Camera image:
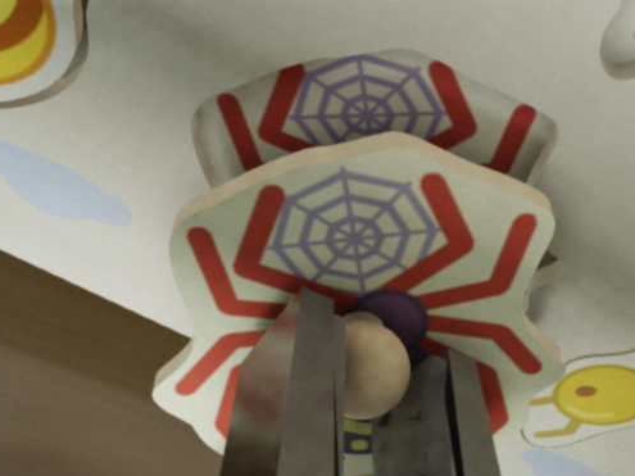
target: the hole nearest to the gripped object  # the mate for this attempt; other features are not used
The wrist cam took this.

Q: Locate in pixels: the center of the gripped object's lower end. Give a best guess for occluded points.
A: (355, 331)
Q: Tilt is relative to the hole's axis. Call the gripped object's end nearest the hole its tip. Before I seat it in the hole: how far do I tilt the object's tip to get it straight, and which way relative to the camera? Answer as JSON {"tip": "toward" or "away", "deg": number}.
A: {"tip": "toward", "deg": 9.8}
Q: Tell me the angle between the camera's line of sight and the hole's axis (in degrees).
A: 48.7°
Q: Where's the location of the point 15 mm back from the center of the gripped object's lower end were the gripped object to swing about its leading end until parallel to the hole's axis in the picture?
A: (344, 426)
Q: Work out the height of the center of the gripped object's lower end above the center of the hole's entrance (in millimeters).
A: 16.5 mm
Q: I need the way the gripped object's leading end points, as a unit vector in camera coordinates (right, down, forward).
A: [-0.03, -0.70, 0.72]
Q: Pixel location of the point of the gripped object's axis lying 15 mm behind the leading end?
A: (357, 416)
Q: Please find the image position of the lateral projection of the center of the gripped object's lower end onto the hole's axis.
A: (353, 321)
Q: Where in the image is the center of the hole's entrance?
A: (364, 231)
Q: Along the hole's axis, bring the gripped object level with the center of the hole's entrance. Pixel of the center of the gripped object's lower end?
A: (365, 242)
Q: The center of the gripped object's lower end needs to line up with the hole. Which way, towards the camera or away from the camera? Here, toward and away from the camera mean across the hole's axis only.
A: Towards
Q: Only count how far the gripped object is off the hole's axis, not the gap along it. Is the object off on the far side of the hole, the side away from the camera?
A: Yes
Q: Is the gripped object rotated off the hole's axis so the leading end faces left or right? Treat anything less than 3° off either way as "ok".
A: Left
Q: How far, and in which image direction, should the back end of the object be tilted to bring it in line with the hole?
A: 5.7° to the left
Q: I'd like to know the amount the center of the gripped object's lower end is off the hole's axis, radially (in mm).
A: 2.5 mm
